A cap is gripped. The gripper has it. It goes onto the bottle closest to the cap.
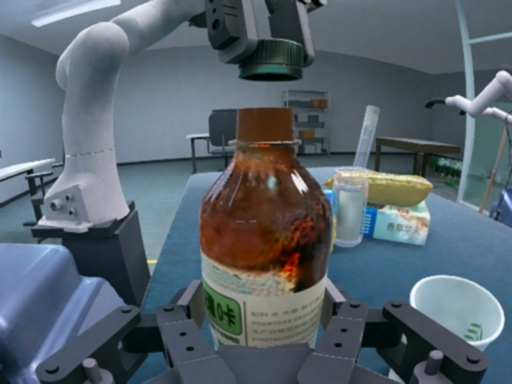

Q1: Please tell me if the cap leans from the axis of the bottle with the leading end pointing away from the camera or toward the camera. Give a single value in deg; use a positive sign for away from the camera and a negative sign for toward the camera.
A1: 2
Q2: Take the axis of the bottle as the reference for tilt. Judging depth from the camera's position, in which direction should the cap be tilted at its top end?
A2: Away from the camera's position
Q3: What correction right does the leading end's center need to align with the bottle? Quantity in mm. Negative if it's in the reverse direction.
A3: -2.4
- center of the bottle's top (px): [265, 109]
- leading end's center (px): [270, 77]
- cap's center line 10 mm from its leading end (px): [270, 57]
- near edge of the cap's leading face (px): [270, 72]
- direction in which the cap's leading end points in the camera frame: [0.00, 0.95, 0.30]
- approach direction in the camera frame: [0.02, 0.96, 0.27]
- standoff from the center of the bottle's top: 15.8 mm
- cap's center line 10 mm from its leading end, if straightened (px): [269, 58]
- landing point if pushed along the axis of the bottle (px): [270, 109]
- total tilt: 2°
